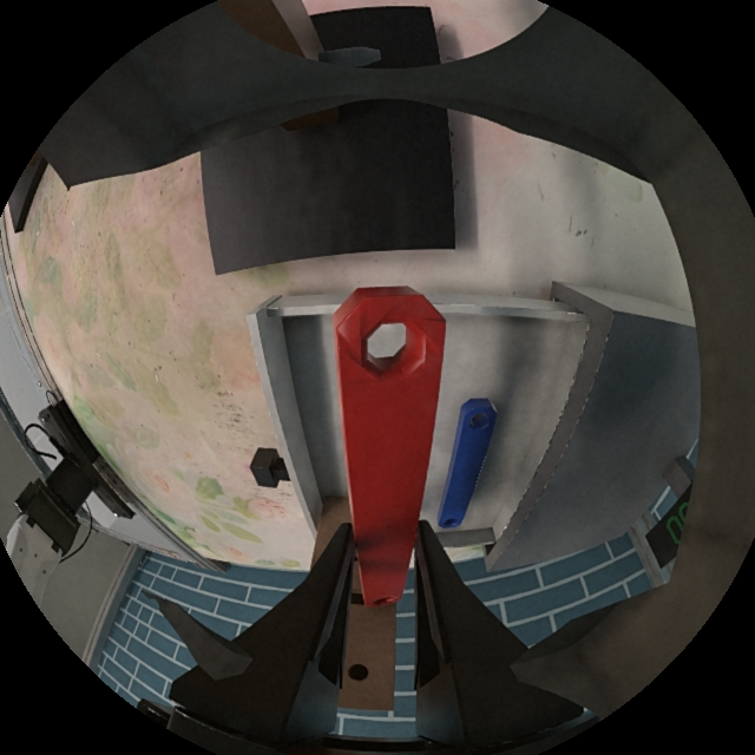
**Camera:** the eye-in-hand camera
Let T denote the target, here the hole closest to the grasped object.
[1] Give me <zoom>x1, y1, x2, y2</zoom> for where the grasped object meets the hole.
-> <zoom>310, 510, 440, 640</zoom>
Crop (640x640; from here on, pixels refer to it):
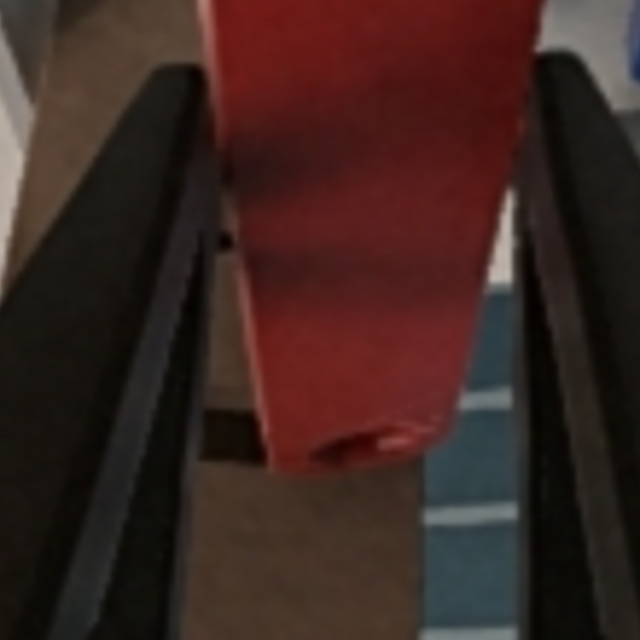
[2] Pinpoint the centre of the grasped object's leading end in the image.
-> (353, 435)
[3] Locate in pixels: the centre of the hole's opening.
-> (263, 426)
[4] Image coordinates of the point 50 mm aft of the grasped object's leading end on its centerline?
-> (358, 278)
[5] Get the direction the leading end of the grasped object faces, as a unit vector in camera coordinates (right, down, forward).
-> [0.00, 0.88, 0.47]
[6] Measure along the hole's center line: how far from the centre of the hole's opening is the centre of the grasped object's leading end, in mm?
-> Unclear at this size: roughly 0 to 14 mm. A closer look would help.
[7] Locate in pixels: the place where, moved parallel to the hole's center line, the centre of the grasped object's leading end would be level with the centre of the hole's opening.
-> (354, 449)
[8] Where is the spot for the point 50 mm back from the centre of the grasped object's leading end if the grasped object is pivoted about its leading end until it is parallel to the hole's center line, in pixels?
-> (347, 294)
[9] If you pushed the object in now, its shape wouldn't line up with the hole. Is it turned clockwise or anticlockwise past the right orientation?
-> It's turned anticlockwise past it.
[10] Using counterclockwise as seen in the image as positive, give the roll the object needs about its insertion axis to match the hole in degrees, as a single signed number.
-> -15
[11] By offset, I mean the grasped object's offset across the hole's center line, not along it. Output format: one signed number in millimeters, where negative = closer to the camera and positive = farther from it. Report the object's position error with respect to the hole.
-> -4.6
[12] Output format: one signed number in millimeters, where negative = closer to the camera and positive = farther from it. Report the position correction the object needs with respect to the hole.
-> 4.6
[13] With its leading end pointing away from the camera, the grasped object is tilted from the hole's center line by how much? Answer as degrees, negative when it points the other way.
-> -2
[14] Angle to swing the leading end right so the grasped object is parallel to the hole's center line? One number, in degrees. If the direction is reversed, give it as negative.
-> 1
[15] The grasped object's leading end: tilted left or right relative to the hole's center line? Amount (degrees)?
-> left, 1°
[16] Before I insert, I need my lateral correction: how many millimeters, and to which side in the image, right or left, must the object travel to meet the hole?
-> 10.1 mm, left
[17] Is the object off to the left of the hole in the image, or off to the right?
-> It's off to the right.
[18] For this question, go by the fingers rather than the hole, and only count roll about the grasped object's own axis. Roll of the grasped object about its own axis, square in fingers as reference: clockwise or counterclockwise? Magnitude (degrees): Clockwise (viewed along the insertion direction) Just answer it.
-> counterclockwise, 15°
